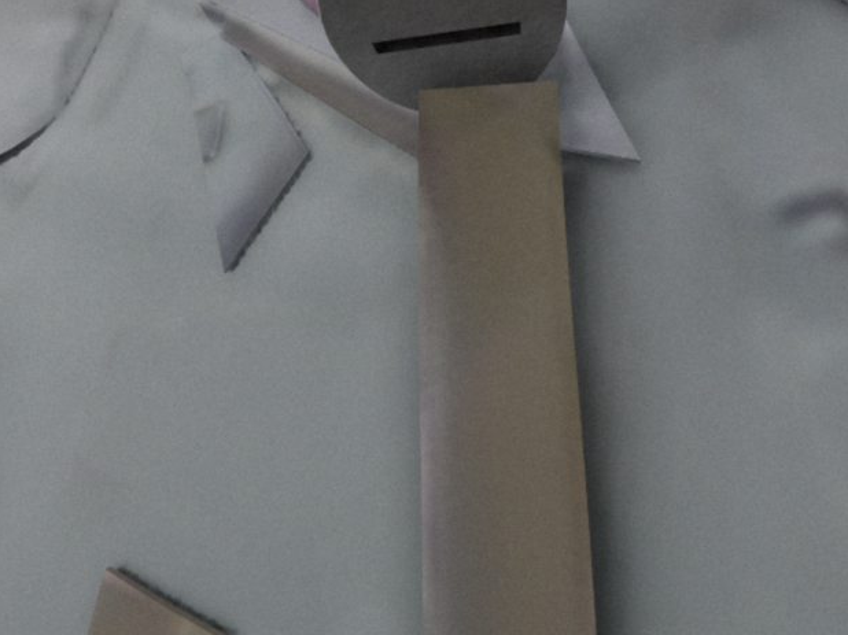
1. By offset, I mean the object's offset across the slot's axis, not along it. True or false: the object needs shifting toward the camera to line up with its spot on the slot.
True
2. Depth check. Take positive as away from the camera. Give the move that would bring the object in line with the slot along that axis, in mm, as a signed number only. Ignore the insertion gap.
-4
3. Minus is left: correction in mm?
-8 mm
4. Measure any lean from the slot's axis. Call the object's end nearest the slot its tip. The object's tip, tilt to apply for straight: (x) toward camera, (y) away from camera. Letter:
y
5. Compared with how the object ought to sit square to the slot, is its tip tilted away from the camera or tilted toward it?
Toward it
